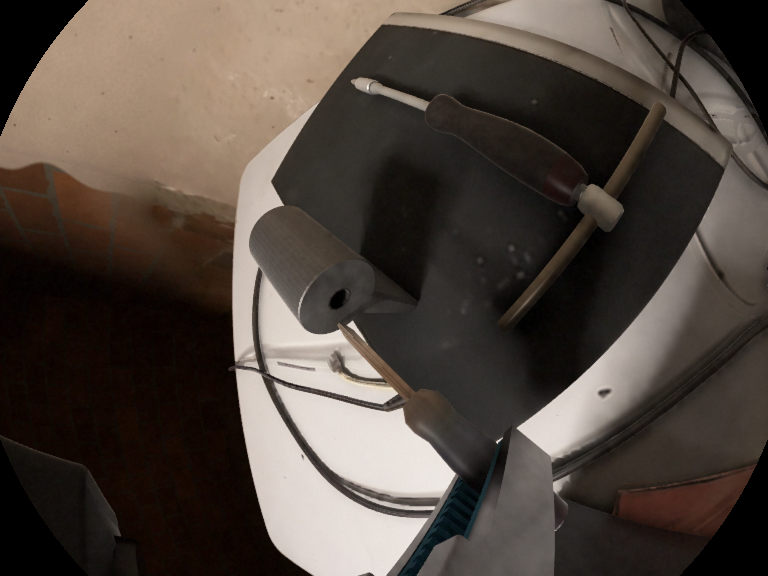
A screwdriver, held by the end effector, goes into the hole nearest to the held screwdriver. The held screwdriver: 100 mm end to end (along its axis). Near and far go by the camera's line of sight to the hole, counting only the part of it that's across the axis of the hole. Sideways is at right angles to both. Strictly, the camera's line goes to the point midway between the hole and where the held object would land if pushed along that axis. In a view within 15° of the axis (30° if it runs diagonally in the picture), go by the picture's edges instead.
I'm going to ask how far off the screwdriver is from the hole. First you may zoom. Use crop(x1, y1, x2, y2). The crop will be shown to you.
crop(290, 260, 400, 370)
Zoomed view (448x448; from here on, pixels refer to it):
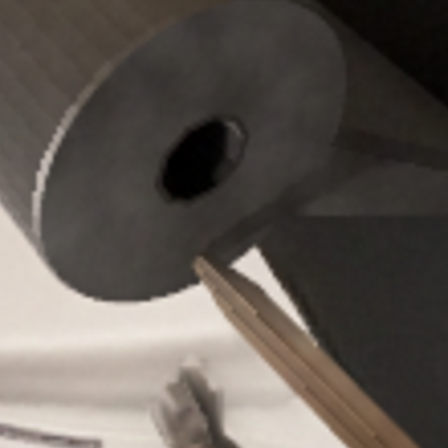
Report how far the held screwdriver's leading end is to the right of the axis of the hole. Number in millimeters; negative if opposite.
-5.7
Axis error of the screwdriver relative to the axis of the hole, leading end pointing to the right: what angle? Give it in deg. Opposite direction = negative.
-1
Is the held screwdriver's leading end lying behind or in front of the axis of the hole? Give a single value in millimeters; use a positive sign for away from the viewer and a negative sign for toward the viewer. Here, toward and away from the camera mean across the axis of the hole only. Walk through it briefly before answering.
Leading end at (199, 256), hole at (202, 160)
Gap along the axis ≈ 0.1 mm
Pushed straight in, it lands at (198, 255)
Its miss has a component of 65.8 px away from the viewer
Scale that way ≈ 7.02 px/mm
Offset = 65.8 / 7.02 = 9.4 mm
Final answer: 9.4
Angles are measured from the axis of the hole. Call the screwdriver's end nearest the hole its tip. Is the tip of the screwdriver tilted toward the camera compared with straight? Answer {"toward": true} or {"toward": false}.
{"toward": true}
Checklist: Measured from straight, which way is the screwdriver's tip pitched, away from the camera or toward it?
The tip is pitched 6° toward the camera.
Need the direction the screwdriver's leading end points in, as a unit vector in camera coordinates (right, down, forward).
[-0.68, -0.59, 0.44]
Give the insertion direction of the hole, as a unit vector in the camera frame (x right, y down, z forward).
[-0.65, -0.55, 0.53]
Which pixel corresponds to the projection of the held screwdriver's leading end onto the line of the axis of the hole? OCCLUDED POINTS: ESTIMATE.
(203, 161)
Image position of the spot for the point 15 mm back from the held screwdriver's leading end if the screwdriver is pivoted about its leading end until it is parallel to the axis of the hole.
(306, 372)
